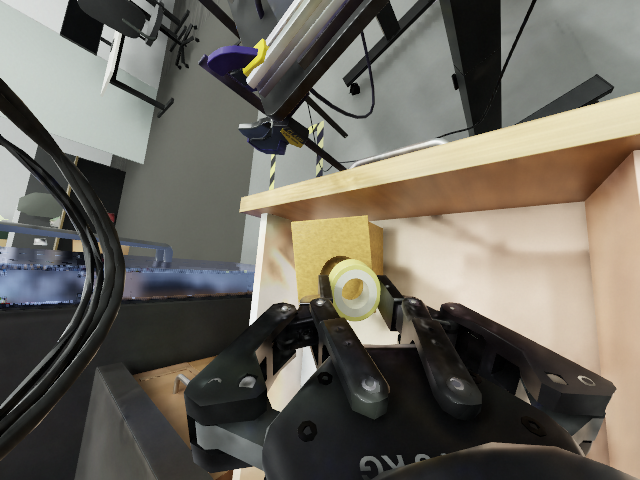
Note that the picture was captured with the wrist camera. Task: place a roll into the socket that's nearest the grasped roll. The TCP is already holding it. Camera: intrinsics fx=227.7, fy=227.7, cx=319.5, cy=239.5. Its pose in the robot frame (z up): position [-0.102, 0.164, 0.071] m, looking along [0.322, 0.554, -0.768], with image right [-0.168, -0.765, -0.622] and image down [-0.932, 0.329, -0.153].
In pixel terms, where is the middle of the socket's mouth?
[341, 281]
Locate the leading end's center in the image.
[350, 285]
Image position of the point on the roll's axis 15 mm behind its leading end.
[355, 293]
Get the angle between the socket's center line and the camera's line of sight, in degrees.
14 deg
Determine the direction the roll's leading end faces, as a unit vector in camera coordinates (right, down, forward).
[-0.06, -0.15, 0.99]
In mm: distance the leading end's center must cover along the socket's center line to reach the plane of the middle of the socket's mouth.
Can't tell exactly from nearly end-on: roughly 21 to 42 mm. A look from the side would settle it.
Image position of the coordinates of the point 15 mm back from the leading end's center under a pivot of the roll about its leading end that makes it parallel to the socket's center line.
[355, 290]
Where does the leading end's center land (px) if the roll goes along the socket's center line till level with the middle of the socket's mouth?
[344, 279]
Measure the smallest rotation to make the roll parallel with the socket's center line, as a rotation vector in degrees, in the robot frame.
[2, 6, 6]
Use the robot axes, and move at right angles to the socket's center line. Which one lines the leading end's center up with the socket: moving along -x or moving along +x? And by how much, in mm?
-x, 1.1 mm
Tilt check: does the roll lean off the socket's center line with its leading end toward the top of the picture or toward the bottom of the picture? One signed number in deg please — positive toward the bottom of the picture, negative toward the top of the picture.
-8
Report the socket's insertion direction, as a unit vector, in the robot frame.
[0.34, 0.61, -0.72]
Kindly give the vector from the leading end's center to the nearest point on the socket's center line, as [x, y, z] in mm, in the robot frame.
[-1.1, 2.3, 1.4]
